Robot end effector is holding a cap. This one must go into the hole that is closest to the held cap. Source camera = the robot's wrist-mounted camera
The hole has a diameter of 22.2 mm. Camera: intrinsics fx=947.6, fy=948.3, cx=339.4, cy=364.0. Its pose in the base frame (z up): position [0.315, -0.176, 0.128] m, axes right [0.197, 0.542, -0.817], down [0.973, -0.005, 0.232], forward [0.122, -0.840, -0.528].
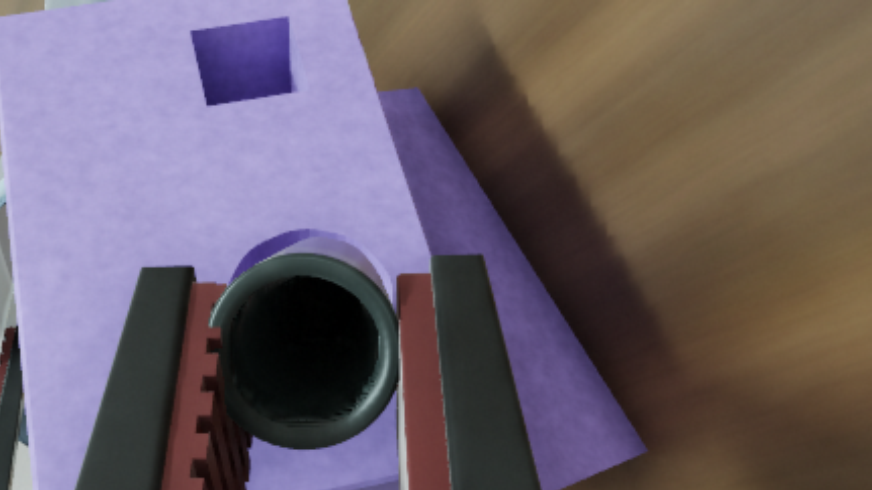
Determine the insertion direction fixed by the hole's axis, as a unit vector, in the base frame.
[0.55, -0.76, -0.34]
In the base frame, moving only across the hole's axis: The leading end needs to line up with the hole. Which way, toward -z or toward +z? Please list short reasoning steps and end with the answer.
Move to the right ≈ -1.6 mm, along [0.20, 0.52, -0.83]
Move further from the camera ≈ 5.2 mm, along [-0.81, -0.39, -0.44]
z: -1.6 × -0.83 + 5.2 × -0.44 = -1.0 mm
Answer: -z
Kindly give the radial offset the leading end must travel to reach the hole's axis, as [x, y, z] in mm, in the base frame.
[-4.5, -2.8, -1.0]
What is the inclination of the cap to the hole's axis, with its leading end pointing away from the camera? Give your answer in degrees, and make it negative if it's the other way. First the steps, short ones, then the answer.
Leading end at [322, 298]
30 mm back along its center line: [308, 339]
If it were straight, that would be at [324, 133]
The difference has a component of 164.8 px nearer to the camera
At about 8.86 px/mm, that's 164.8 / 8.86 = 18.6 mm
Its back end leans asin(18.6 / 30) = 38° that way, so its leading end points further from the camera
Answer: +38
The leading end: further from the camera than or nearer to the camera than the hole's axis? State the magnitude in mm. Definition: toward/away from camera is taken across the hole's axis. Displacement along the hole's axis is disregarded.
Nearer, 5.2 mm
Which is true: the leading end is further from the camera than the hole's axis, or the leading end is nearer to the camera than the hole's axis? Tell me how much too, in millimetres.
Nearer, 5.2 mm
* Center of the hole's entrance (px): [310, 297]
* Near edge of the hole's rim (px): [309, 372]
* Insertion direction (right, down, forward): [-0.02, 0.46, 0.89]
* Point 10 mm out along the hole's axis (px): [309, 255]
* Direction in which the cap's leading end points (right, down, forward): [0.03, -0.19, 0.98]
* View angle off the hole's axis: 31°
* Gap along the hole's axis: 8.4 mm
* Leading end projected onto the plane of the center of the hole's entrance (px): [321, 332]
